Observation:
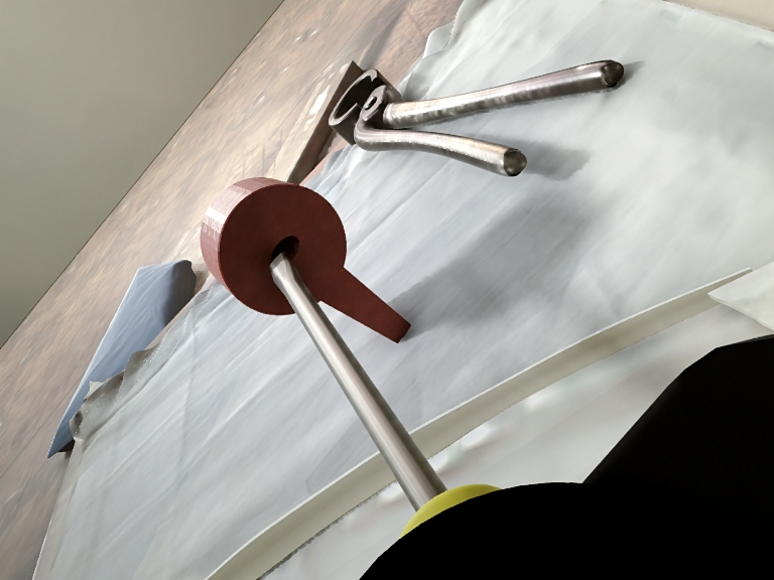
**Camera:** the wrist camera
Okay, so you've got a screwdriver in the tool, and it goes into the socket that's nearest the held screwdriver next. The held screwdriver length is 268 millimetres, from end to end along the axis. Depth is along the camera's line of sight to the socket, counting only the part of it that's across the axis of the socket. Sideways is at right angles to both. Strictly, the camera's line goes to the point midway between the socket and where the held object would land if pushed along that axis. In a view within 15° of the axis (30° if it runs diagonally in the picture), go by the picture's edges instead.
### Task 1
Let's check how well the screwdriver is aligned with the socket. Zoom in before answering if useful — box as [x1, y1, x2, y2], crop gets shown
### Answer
[220, 210, 330, 320]
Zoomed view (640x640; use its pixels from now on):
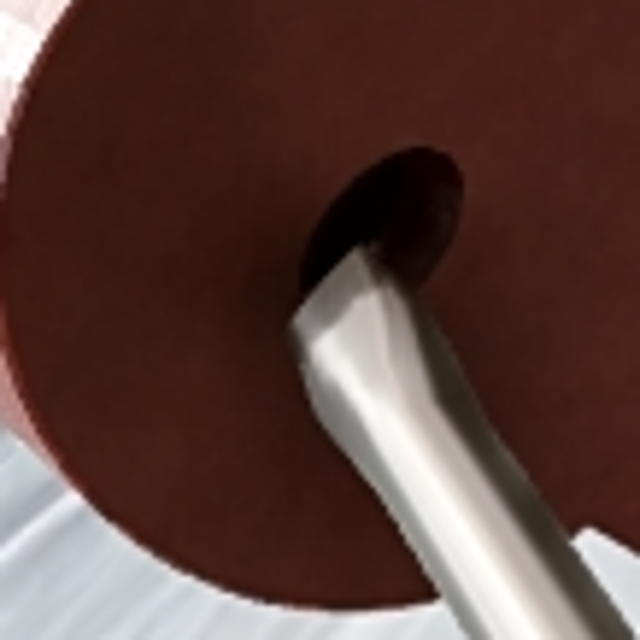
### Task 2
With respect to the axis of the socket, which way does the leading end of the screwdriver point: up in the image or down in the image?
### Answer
Up
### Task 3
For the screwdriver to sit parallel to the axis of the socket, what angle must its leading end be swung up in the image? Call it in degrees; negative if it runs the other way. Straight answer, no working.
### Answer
-10
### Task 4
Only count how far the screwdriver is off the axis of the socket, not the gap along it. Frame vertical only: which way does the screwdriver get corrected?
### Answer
Toward the top
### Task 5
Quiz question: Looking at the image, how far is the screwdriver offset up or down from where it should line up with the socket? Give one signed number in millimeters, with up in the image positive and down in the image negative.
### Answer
-5 mm
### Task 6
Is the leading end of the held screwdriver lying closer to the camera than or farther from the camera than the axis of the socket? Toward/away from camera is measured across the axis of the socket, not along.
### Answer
Closer
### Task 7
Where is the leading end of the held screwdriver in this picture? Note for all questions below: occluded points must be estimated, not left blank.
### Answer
x=325, y=290
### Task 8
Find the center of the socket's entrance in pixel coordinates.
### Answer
x=382, y=238
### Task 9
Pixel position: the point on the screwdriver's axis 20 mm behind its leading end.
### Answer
x=396, y=399
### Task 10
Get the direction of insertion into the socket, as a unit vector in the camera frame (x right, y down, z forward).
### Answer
[-0.43, -0.21, 0.88]
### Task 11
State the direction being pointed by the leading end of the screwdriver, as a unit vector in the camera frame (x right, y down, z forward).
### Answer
[-0.35, -0.36, 0.86]
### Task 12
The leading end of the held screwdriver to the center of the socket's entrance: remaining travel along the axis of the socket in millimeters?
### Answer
2 mm
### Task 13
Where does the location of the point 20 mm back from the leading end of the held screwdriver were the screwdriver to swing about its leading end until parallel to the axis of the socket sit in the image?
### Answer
x=423, y=350
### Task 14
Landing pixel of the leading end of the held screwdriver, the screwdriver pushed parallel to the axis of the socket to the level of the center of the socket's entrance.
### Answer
x=317, y=285
